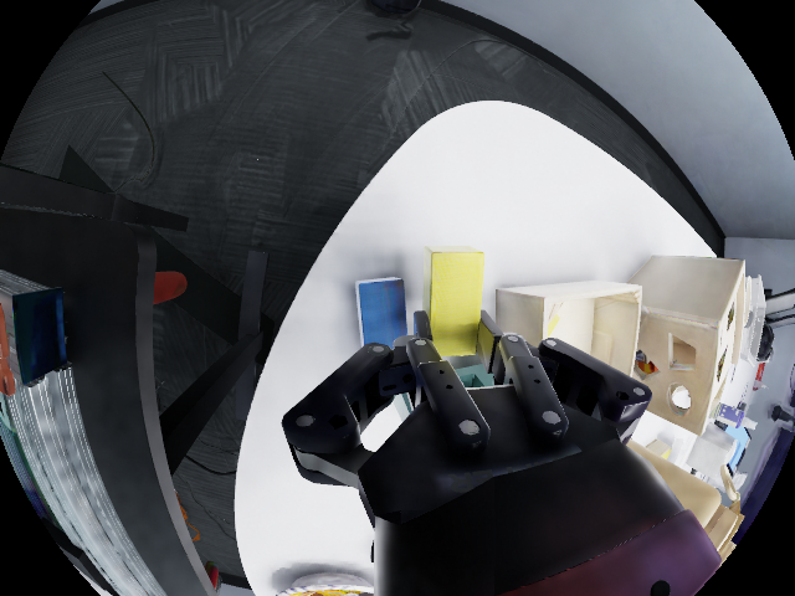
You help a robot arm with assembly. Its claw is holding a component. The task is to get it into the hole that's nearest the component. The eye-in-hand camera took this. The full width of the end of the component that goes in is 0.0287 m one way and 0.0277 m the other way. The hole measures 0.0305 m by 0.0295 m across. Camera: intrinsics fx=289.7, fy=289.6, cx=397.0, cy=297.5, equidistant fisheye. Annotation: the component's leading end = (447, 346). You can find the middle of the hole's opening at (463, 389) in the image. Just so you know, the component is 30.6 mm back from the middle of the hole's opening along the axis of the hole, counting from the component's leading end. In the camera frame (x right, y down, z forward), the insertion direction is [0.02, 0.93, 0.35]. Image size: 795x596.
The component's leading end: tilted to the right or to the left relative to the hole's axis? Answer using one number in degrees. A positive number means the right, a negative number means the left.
0

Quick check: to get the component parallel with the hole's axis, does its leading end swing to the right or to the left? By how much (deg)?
0 deg

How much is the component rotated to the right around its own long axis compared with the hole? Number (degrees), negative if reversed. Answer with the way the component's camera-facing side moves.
-10

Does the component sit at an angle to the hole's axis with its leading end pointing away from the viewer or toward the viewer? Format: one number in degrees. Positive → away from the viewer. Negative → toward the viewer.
-4

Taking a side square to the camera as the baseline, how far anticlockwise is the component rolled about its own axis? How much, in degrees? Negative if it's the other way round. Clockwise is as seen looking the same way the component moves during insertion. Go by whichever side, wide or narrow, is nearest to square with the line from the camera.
+14

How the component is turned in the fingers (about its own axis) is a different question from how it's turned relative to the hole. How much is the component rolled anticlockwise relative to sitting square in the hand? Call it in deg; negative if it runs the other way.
+2

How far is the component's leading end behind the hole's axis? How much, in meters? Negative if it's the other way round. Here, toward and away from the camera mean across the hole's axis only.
+0.0030

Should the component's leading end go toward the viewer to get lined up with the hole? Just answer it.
yes
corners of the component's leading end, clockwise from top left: (421, 337), (464, 335), (476, 355), (427, 358)
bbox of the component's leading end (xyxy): [421, 335, 476, 358]
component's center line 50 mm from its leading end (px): (451, 264)
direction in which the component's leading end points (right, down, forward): [0.01, 0.96, 0.30]
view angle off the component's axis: 63 deg
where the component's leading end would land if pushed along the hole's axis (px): (444, 385)
